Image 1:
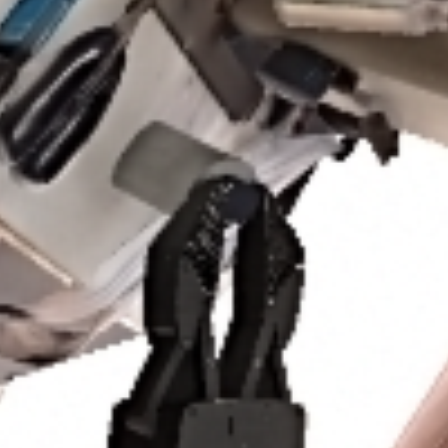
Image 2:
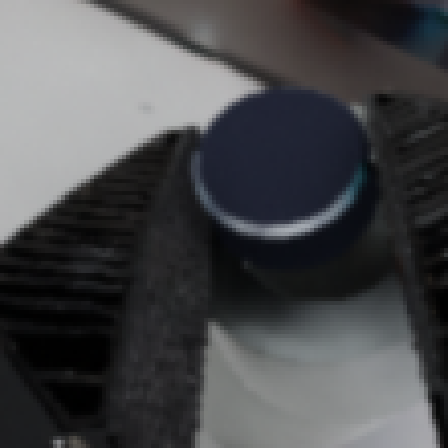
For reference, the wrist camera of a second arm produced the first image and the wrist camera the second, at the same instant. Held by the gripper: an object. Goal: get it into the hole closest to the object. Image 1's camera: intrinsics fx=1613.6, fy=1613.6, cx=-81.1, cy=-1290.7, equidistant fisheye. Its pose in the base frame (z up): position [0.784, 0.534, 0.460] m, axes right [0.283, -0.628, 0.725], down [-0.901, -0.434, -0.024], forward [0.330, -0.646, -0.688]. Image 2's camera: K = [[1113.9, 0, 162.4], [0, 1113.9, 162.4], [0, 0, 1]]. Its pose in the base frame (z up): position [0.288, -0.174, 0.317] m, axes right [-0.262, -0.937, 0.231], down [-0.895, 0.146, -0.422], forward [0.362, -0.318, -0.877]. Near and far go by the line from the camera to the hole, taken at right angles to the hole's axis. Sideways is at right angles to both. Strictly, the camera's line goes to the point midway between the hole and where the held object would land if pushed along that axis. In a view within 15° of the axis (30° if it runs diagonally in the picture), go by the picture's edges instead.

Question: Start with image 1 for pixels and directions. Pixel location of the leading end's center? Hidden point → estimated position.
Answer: [225, 196]

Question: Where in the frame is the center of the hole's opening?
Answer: [222, 196]

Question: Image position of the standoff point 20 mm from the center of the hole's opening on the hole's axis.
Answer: [245, 206]

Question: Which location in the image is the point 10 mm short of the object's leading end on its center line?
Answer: [237, 202]

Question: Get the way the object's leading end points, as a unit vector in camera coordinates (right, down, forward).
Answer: [-0.44, 0.41, 0.80]

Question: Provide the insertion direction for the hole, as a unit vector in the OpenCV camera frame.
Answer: [-0.44, 0.43, 0.79]

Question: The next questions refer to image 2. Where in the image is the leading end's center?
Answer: [293, 199]

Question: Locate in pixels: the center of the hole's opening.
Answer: [322, 224]

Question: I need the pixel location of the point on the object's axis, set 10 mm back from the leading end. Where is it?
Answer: [282, 165]

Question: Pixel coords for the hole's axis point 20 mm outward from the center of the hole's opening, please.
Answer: [302, 156]

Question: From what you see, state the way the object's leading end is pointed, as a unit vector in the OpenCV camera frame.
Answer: [0.25, 0.51, 0.82]

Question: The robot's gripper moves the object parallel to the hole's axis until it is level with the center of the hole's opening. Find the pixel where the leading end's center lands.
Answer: [299, 219]

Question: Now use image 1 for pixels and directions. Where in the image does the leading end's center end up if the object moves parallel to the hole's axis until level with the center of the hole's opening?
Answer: [218, 192]

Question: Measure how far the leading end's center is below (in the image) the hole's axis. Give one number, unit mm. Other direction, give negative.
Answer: -0.6
